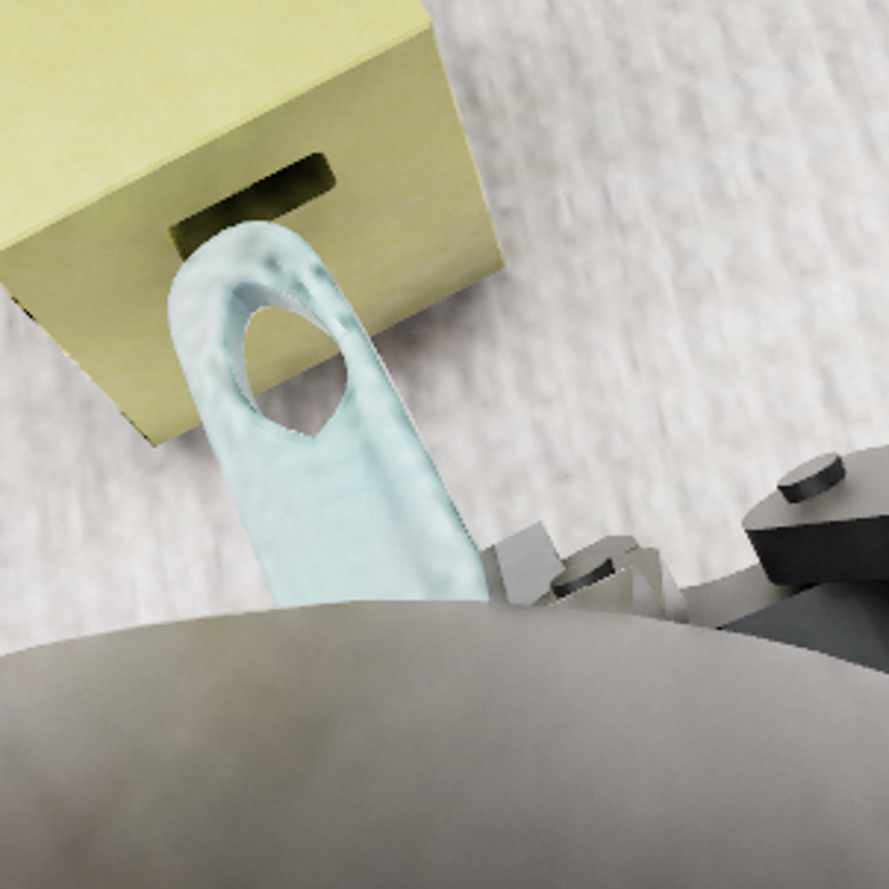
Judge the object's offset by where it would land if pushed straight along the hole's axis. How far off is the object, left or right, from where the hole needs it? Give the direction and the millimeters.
4.4 mm left
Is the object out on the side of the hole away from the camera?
No
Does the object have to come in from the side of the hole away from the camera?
No
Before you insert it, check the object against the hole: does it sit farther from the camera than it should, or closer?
Closer
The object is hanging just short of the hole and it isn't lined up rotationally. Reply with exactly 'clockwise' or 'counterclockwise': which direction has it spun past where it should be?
counterclockwise
